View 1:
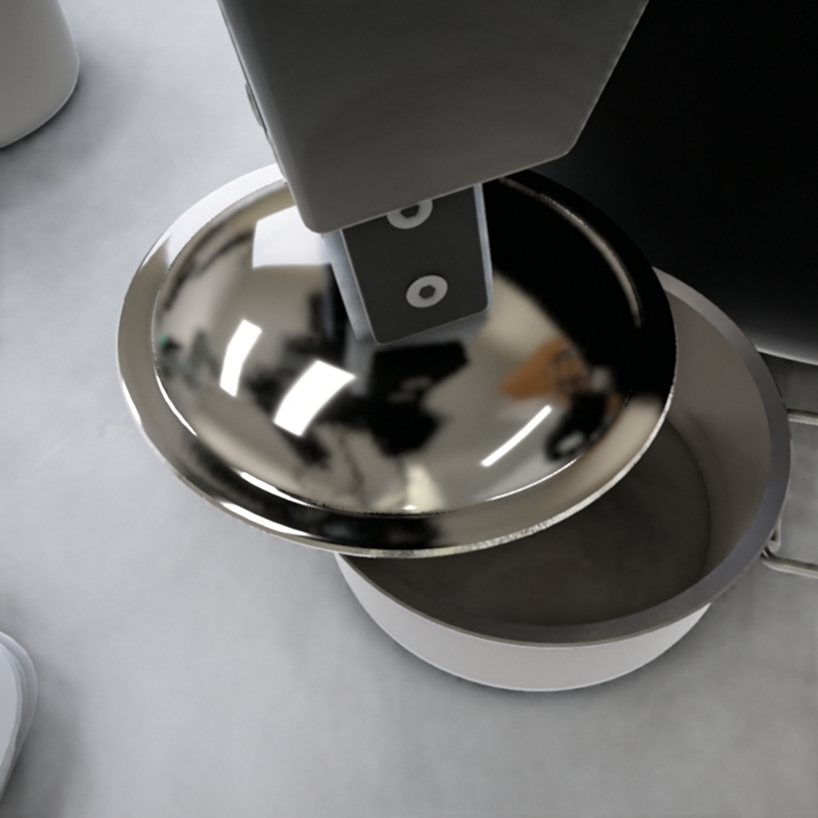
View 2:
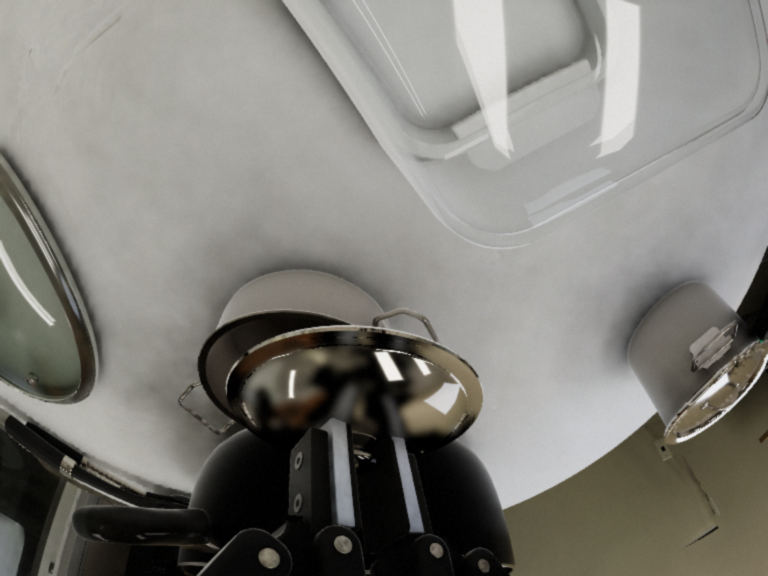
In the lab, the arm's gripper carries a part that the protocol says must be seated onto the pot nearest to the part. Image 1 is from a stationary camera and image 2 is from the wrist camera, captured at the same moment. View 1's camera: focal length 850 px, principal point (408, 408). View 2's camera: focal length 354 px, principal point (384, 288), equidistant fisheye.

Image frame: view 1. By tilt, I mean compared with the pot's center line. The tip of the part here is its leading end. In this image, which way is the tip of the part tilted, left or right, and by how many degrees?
Left, 4.0 degrees
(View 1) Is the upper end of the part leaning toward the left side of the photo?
No
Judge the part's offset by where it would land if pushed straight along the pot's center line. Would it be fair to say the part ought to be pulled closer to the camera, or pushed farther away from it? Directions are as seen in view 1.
pulled
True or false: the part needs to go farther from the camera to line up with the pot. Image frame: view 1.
False
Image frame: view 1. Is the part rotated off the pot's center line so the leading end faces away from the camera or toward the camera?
toward
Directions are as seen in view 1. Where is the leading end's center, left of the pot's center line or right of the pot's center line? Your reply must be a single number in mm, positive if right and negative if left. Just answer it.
-25.0
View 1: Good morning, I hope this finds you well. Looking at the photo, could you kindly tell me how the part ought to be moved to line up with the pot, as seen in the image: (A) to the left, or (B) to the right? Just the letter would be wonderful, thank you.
B
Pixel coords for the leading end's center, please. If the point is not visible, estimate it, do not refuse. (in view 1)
(398, 320)
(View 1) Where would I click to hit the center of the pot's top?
(535, 408)
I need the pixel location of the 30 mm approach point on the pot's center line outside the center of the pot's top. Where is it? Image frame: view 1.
(549, 295)
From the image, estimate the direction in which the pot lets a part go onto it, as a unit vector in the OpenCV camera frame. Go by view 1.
[0.05, 0.59, 0.80]
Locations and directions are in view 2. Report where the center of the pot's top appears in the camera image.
(299, 392)
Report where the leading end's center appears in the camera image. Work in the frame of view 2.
(354, 410)
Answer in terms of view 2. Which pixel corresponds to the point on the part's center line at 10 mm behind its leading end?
(353, 433)
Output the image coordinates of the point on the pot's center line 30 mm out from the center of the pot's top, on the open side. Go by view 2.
(292, 453)
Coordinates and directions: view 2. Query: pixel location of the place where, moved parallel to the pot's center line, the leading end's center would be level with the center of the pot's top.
(353, 378)
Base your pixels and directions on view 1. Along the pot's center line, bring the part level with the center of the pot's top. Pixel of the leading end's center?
(403, 376)
